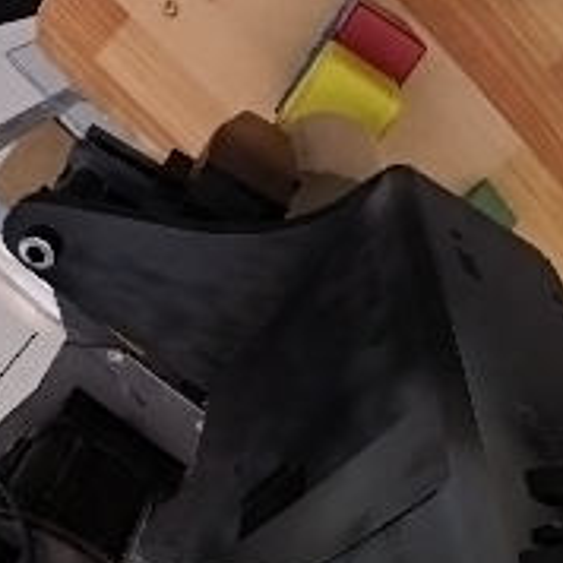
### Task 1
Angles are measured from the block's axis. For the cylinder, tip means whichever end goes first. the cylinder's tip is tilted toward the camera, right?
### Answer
yes
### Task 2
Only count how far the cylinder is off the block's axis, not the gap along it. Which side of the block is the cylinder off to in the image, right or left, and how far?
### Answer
Left, 2.3 mm
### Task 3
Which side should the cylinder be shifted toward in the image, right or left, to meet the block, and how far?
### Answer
Right, 2.3 mm
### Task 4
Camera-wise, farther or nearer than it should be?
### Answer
Farther
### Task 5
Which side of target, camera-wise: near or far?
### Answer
Far.
